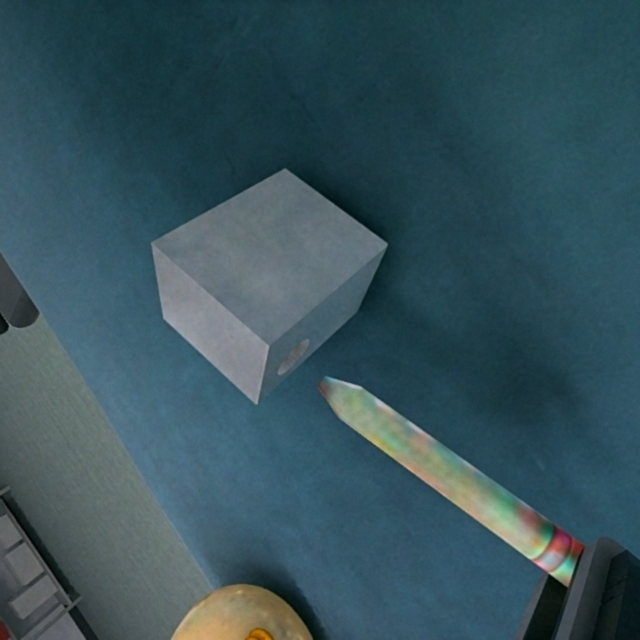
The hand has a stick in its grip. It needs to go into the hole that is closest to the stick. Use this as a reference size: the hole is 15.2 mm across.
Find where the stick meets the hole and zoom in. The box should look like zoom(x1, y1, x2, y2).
zoom(230, 280, 430, 480)
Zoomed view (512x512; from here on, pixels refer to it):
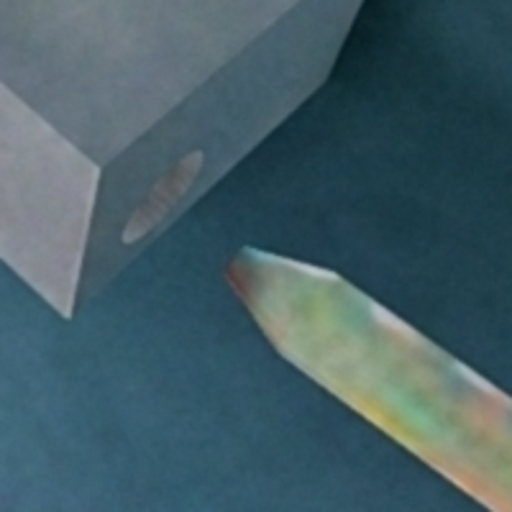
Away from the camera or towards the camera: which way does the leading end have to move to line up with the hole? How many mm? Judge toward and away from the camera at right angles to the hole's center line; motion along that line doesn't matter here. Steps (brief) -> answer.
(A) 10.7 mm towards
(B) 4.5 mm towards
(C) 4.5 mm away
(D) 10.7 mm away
Leading end at (234, 259), hole at (163, 197)
Gap along the axis ≈ 12.8 mm
Pushed straight in, it lands at (156, 192)
Its miss has a component of 8.5 px towards the camera
Scale that way ≈ 1.88 px/mm
Offset = 8.5 / 1.88 = 4.5 mm
Answer: C
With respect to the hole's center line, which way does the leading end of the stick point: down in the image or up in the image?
Down
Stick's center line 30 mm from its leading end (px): (443, 411)
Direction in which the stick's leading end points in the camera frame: [-0.80, -0.55, 0.25]
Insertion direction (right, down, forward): [-0.75, -0.62, 0.24]
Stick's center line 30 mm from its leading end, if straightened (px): (429, 429)
